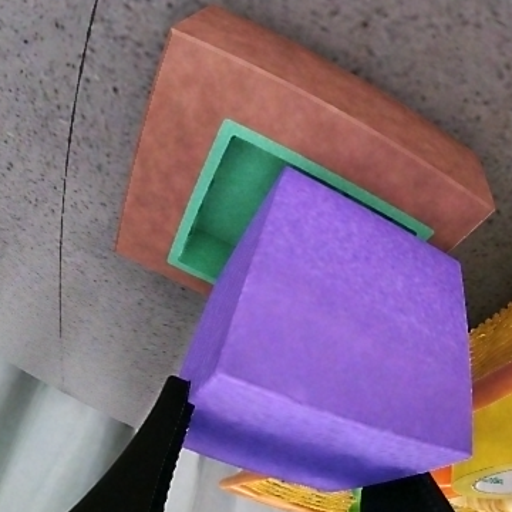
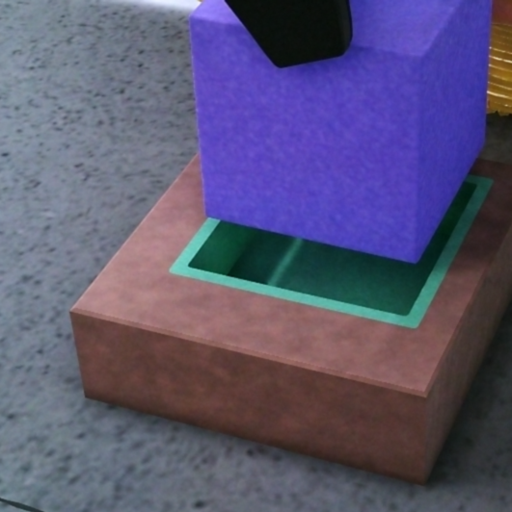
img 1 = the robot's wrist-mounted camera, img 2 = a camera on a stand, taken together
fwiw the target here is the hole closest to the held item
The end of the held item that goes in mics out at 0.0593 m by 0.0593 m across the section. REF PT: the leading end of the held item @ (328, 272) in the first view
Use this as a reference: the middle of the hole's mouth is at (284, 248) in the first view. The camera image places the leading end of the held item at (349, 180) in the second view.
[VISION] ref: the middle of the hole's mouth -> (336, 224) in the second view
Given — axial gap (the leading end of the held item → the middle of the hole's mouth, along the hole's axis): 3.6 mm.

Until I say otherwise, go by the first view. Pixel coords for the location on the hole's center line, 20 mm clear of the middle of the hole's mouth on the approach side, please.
(270, 296)
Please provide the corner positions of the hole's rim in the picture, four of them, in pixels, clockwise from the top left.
(232, 133), (418, 233), (319, 326), (177, 260)
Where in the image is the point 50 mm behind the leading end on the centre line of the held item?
(301, 421)
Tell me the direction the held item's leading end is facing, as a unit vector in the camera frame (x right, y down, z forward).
[0.19, -0.71, 0.68]
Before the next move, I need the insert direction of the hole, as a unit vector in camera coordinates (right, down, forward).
[0.20, -0.70, 0.68]
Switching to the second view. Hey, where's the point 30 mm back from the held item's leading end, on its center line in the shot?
(348, 84)
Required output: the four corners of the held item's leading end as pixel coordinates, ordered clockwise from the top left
(290, 106), (485, 144), (417, 265), (203, 218)
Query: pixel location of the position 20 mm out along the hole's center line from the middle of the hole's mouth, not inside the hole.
(335, 161)
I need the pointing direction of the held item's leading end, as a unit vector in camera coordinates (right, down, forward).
[0.03, 0.77, 0.63]
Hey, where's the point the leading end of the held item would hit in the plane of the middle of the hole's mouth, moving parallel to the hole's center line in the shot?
(349, 190)
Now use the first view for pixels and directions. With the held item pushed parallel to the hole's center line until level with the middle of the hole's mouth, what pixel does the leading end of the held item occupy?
(329, 264)
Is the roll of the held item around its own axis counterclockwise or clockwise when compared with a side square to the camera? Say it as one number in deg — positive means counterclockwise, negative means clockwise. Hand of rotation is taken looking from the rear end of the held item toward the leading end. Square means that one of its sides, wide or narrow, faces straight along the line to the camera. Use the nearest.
-24
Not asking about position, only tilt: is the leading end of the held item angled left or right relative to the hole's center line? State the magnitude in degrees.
0°
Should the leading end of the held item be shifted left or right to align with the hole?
Left
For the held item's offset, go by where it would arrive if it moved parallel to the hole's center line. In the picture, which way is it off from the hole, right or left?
right
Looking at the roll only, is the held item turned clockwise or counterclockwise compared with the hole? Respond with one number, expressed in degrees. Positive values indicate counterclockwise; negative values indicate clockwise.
0
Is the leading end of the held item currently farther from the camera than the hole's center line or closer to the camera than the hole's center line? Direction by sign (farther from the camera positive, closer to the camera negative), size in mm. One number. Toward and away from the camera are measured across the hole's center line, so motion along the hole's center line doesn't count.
+2.9
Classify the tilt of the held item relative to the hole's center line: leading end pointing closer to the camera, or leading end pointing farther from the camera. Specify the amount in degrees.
Closer, 1°
